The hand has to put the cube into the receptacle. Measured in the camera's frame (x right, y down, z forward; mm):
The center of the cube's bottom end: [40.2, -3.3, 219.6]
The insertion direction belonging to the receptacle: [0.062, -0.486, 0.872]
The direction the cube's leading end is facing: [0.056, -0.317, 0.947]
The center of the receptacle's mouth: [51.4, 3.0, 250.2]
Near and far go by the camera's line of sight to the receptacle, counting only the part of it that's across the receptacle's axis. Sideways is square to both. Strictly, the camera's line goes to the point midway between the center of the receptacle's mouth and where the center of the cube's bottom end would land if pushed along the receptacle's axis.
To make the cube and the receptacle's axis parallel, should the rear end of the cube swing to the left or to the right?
Left

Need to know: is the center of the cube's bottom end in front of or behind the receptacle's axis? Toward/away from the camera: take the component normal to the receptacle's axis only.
In front

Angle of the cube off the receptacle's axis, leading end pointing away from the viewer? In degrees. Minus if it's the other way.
10

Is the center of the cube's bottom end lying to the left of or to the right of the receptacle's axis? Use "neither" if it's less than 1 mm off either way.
Left
